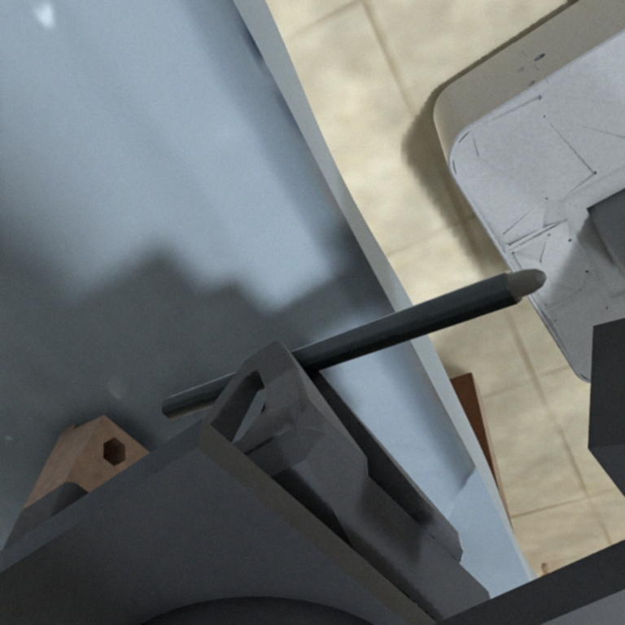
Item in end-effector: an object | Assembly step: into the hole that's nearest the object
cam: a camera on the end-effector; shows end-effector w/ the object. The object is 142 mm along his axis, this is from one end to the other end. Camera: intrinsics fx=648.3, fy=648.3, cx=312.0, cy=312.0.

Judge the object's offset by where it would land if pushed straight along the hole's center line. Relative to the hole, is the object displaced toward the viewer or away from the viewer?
Away from the viewer

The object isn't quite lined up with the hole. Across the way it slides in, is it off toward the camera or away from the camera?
away

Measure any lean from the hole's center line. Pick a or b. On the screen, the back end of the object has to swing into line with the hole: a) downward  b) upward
b

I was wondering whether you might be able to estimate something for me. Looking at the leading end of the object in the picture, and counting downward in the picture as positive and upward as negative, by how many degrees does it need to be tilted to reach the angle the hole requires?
+3°

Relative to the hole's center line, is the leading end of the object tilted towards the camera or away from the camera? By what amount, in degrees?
Away, 4°

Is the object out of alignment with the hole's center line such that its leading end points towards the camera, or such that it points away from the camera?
Away

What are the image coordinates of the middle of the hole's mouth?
[114, 451]

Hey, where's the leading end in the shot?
[170, 408]

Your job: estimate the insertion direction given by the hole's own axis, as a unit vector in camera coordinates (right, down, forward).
[-0.76, 0.36, 0.54]

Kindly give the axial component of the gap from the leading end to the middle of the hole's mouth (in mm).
33.7 mm

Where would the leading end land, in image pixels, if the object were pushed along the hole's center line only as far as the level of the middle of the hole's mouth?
[114, 433]

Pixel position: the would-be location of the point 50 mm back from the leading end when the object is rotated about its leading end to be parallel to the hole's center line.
[270, 364]
